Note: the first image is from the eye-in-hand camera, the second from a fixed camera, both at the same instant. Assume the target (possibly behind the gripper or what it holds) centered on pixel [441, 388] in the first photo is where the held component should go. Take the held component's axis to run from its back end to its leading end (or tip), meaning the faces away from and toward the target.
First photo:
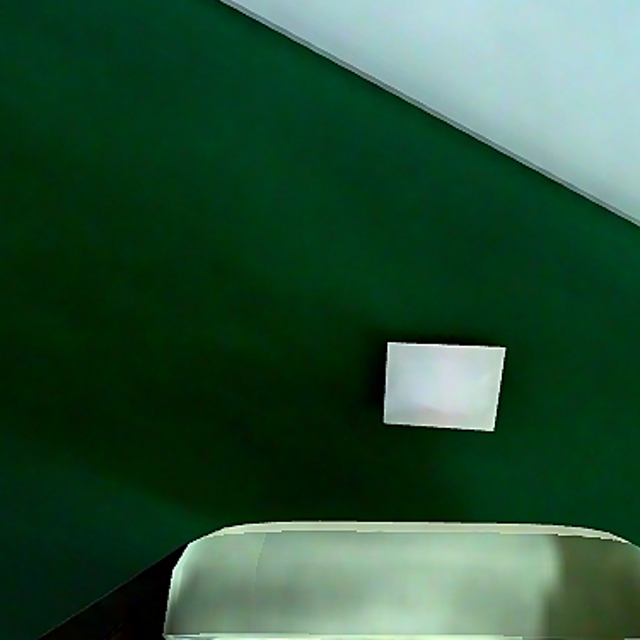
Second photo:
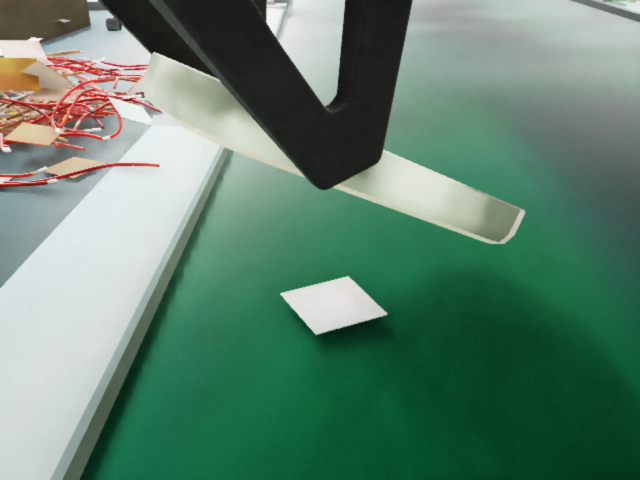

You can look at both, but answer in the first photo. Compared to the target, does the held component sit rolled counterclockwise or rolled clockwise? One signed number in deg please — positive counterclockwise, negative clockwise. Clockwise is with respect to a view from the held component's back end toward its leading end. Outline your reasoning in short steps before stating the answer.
Across its leading end, its midline runs from (243, 563) to (589, 567)
Matched to the target, that would run from (243, 563) to (589, 567)
So it's rolled about 0°
Answer: 0
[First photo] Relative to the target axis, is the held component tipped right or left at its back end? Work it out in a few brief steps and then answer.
Leading end at (417, 565)
10 mm back along its center line: (415, 637)
If it were straight, that would be at (411, 627)
The difference has a component of 5.2 px right
At about 6.79 px/mm, that's 5.2 / 6.79 = 0.8 mm
Its back end leans asin(0.8 / 10) = 5° that way, so its leading end points left
Answer: right
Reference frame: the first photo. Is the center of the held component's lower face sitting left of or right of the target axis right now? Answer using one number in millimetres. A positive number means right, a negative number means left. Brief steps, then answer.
Leading end at (417, 565), target at (441, 388)
Gap along the axis ≈ 38.8 mm
Pushed straight on, it lands at (434, 386)
Its miss has a component of 7.7 px left
Scale that way ≈ 5.09 px/mm
Offset = 7.7 / 5.09 = 1.5 mm
Answer: -1.5
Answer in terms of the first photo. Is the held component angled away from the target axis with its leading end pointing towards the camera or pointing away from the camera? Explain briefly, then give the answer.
If it were straight, the held component would be seen about 57° from end-on
It's seen about 85° from end-on
Its back end leans 85 - 57 = 28° away from the camera, so its leading end points towards the camera
Answer: towards
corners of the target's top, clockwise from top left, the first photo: (383, 340), (505, 349), (495, 432), (383, 423)
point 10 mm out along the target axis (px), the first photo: (438, 426)
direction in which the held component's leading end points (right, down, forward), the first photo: [0.01, -0.88, 0.47]
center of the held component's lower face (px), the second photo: (334, 177)
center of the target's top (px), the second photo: (332, 303)
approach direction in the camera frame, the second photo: [0.01, 0.89, 0.46]
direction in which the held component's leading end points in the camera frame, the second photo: [-0.39, 0.91, 0.18]
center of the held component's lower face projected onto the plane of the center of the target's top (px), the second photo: (334, 305)
